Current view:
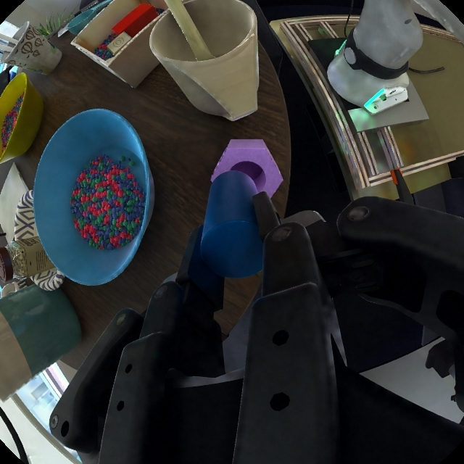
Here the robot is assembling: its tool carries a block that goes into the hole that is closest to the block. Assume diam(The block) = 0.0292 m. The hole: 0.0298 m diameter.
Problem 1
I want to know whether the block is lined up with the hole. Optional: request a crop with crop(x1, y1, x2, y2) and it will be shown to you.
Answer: crop(150, 130, 330, 310)
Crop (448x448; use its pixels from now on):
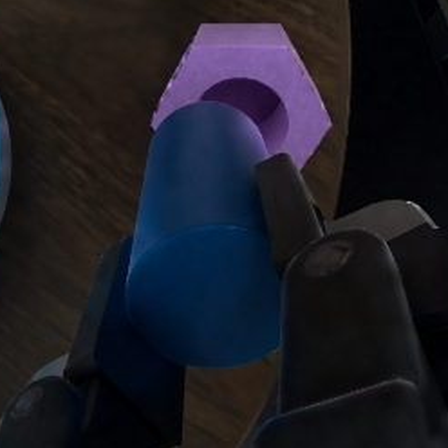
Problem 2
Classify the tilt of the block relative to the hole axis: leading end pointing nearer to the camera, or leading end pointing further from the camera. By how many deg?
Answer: Further, 1°
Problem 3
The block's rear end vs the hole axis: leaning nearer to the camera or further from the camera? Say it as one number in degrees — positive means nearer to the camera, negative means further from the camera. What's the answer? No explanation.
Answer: 1
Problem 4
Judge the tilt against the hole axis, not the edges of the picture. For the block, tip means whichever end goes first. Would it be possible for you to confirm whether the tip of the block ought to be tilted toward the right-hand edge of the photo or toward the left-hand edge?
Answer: It ought to be tilted toward the right-hand edge.
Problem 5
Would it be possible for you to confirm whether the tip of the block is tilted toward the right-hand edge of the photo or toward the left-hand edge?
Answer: It is tilted toward the left-hand edge.
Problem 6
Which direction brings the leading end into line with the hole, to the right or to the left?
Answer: Right
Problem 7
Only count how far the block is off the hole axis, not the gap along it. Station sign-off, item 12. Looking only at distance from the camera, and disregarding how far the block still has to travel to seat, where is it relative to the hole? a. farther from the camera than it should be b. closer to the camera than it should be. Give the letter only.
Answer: b
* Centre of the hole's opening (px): (240, 123)
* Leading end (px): (207, 155)
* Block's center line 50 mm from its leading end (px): (215, 270)
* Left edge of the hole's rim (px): (192, 119)
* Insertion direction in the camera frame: [0.07, -0.56, 0.82]
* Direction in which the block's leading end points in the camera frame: [-0.02, -0.55, 0.83]
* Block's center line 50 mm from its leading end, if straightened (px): (187, 273)
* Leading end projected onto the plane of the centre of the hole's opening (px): (214, 113)
